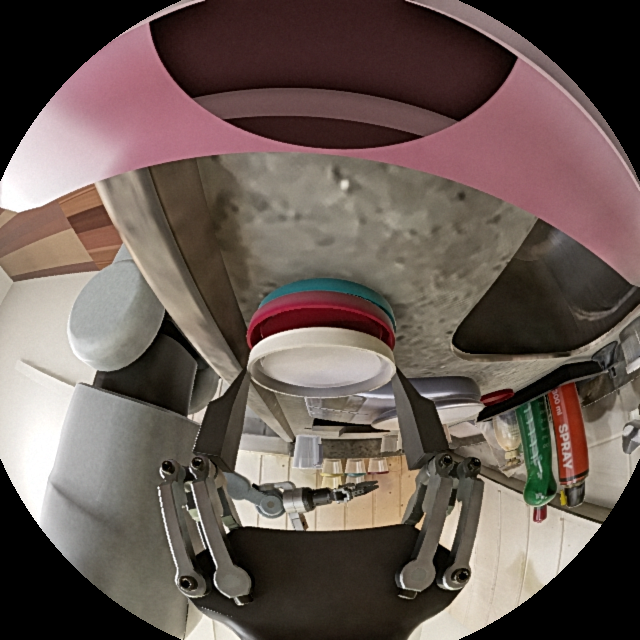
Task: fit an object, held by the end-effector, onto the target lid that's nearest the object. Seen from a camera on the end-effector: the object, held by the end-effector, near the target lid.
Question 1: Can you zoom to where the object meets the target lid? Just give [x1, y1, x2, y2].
[150, 180, 460, 490]
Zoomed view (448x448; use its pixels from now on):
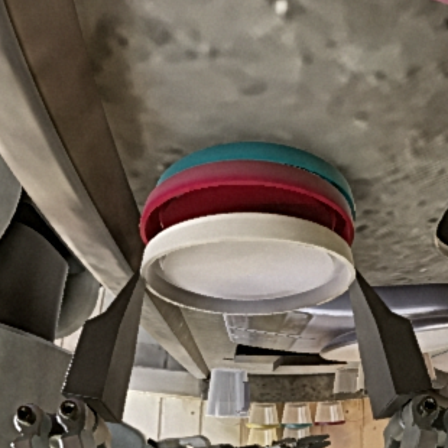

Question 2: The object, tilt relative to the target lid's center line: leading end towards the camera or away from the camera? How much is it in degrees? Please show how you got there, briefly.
Leading end at (248, 266)
10 mm back along its center line: (248, 290)
If it were straight, that would be at (247, 290)
The difference has a component of 0.1 px towards the camera
At about 0.84 px/mm, that's 0.1 / 0.84 = 0.1 mm
Its back end leans asin(0.1 / 10) = 1° that way, so its leading end points away from the camera
=> 1 degree away

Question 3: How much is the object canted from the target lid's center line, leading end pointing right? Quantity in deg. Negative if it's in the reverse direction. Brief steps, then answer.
Leading end at (248, 266)
10 mm back along its center line: (248, 290)
If it were straight, that would be at (247, 290)
The difference has a component of 0.7 px right
At about 2.64 px/mm, that's 0.7 / 2.64 = 0.3 mm
Its back end leans asin(0.3 / 10) = 2° that way, so its leading end points left
=> -2

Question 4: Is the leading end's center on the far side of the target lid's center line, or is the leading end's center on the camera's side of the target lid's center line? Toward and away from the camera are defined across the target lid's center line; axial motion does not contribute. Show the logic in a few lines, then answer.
Leading end at (248, 266), target lid at (246, 245)
Gap along the axis ≈ 5.4 mm
Pushed straight on, it lands at (248, 253)
Its miss has a component of 8.4 px away from the camera
Scale that way ≈ 1.11 px/mm
Offset = 8.4 / 1.11 = 7.6 mm
=> far side

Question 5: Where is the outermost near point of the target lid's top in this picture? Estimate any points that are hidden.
(248, 180)

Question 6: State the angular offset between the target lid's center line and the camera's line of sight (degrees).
64

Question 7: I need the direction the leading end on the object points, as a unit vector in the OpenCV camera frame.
[0.00, -0.83, 0.56]

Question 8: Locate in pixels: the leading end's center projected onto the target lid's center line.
(246, 258)
